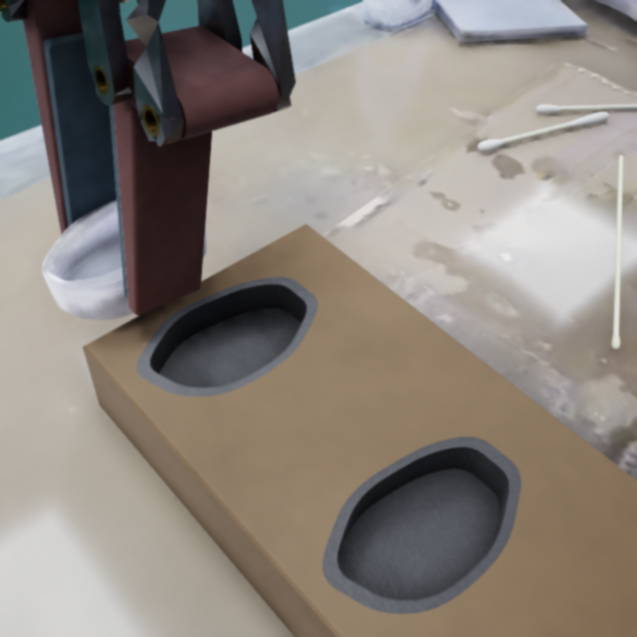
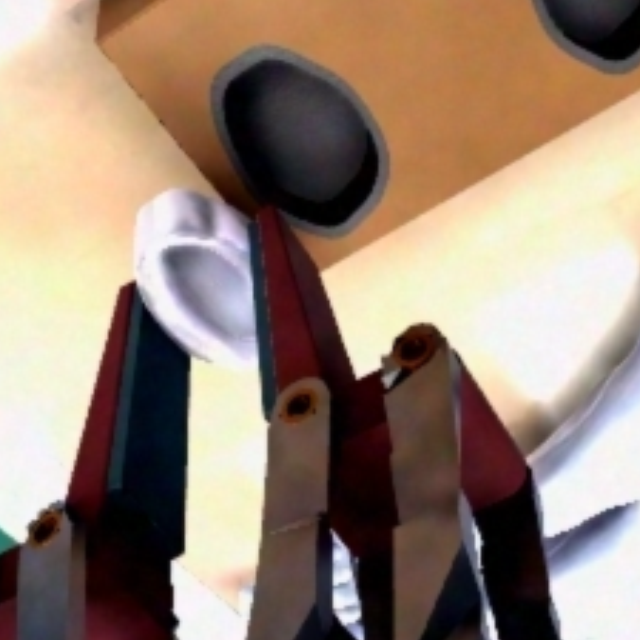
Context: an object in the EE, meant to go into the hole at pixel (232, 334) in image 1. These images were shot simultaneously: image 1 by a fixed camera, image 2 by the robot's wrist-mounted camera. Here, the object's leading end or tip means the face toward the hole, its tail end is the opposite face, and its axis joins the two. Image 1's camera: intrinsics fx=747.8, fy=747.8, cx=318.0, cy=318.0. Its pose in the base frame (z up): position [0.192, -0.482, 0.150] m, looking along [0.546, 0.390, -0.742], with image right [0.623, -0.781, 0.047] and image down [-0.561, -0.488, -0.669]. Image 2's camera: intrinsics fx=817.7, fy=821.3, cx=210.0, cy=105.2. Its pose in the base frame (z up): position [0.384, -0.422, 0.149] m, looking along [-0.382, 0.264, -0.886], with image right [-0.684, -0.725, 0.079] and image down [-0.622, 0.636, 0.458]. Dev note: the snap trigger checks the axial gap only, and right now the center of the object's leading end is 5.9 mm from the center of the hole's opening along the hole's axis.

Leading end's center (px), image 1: (135, 273)
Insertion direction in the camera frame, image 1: [-0.05, 0.67, 0.74]
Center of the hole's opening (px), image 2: (303, 146)
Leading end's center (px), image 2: (214, 260)
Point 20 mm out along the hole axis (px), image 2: (320, 194)
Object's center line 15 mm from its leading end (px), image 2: (220, 305)
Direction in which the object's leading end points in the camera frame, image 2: [-0.09, -0.50, 0.86]
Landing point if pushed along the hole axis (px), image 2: (212, 245)
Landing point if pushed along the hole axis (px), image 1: (138, 287)
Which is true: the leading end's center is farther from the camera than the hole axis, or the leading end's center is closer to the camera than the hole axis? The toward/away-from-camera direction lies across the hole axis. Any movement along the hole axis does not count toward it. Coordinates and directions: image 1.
Farther
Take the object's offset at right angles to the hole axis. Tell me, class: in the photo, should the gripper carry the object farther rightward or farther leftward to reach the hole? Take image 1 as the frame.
It should carry it farther rightward.
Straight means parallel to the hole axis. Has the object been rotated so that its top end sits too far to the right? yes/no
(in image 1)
no
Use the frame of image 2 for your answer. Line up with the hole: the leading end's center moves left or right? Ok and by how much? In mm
Right, 26.6 mm
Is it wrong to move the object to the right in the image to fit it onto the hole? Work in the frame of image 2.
No
